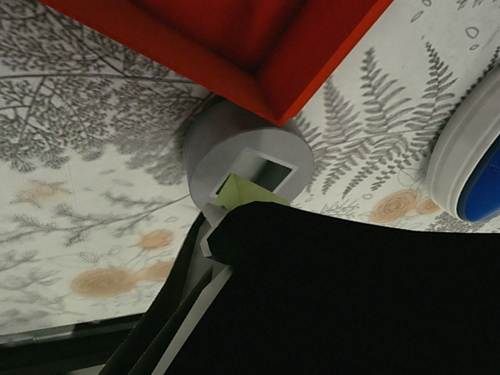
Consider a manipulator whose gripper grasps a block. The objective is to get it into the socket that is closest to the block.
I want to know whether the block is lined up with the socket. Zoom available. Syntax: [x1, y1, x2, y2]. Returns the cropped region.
[110, 40, 350, 280]
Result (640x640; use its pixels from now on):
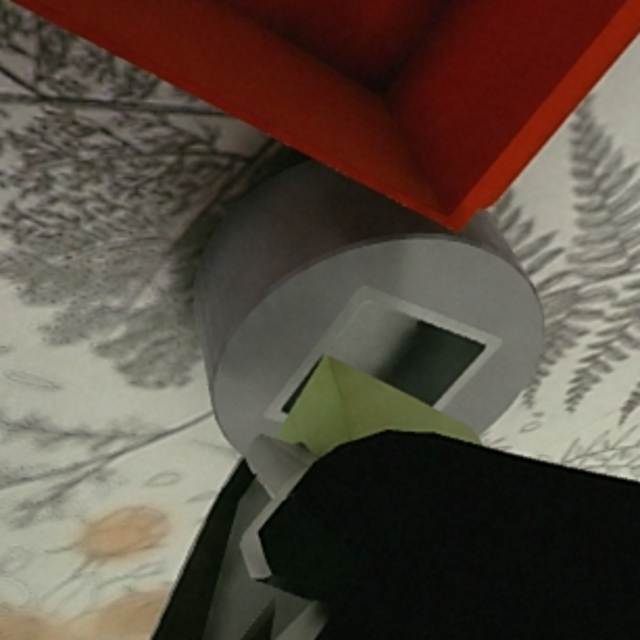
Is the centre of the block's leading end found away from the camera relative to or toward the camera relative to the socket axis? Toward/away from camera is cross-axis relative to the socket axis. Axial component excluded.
toward
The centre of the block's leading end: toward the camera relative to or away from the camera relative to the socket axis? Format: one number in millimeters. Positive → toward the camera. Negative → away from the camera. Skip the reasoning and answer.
9.4
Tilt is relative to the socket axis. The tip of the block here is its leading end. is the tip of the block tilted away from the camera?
yes
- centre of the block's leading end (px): (356, 462)
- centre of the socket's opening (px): (384, 378)
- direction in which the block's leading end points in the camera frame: [-0.17, -0.41, 0.90]
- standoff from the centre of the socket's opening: 21.6 mm
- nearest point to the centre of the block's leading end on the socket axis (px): (422, 478)
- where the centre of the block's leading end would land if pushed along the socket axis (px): (323, 357)
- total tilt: 22.8°
